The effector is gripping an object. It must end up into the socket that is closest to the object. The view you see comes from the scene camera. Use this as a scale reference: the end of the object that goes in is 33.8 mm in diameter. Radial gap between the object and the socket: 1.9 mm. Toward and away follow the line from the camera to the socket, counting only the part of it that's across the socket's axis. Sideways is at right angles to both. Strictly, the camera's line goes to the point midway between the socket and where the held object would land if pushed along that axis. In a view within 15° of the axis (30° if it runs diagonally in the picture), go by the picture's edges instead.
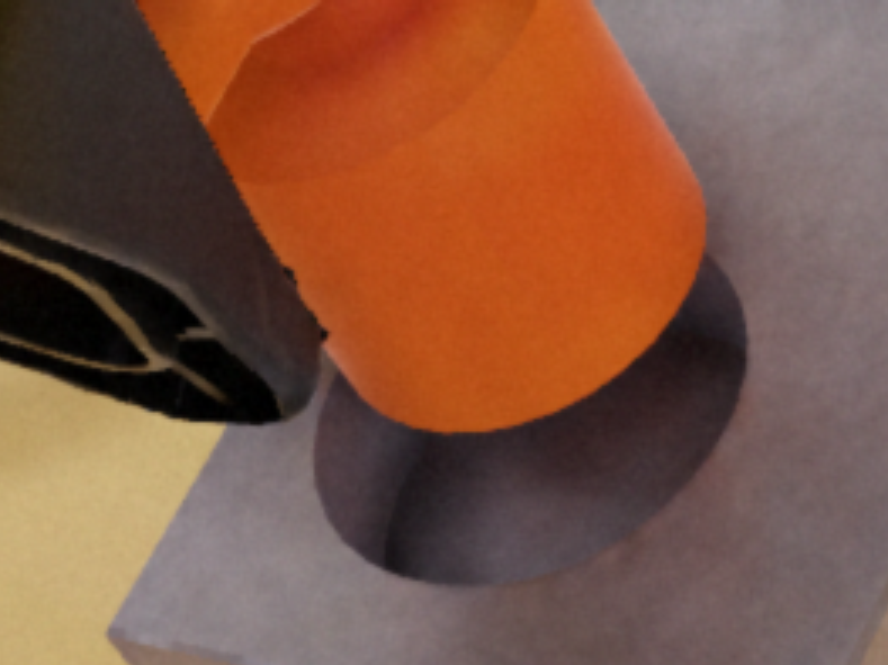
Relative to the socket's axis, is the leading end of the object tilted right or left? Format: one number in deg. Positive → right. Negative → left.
0.1
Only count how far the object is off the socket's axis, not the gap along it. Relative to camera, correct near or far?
Near
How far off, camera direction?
12.9 mm too far from the camera.
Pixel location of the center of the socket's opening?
(525, 397)
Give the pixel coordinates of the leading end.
(516, 271)
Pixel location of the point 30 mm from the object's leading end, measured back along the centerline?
(366, 19)
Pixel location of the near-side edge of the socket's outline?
(613, 545)
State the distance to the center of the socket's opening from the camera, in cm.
29.4 cm
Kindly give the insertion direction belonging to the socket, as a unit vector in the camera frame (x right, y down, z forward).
[0.38, 0.53, 0.76]
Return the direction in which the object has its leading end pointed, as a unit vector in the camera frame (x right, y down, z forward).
[0.38, 0.52, 0.76]
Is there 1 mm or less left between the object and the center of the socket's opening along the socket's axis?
yes
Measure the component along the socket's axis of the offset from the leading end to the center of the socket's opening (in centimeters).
0.03 cm
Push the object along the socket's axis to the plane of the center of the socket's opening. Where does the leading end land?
(518, 273)
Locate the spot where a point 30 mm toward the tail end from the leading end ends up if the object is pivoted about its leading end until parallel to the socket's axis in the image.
(366, 18)
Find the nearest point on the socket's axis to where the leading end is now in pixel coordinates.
(524, 394)
